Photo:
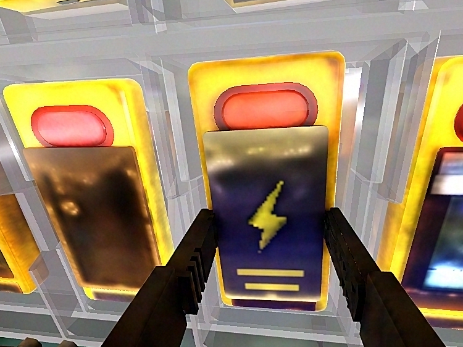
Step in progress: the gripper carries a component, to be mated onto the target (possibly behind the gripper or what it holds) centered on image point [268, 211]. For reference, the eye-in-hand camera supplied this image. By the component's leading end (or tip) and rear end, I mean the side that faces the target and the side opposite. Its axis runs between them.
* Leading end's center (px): (268, 224)
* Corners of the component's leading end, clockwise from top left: (203, 131), (327, 124), (319, 298), (225, 294)
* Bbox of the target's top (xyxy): [184, 49, 348, 314]
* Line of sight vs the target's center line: 34.4°
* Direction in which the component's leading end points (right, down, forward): [0.10, -0.33, 0.94]
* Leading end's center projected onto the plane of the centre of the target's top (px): (268, 220)
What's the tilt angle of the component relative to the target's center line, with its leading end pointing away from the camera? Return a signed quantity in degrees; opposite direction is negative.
1.3
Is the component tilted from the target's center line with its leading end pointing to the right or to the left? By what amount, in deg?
0.9° left
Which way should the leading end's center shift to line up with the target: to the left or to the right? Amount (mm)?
0 mm
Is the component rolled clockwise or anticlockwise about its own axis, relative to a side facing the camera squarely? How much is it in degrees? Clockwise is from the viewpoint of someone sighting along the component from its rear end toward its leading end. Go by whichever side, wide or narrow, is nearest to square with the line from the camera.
2.5° anticlockwise
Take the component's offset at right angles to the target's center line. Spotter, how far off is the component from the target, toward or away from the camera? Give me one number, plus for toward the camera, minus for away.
-5 mm
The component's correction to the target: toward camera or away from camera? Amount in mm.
Toward camera, 5 mm.
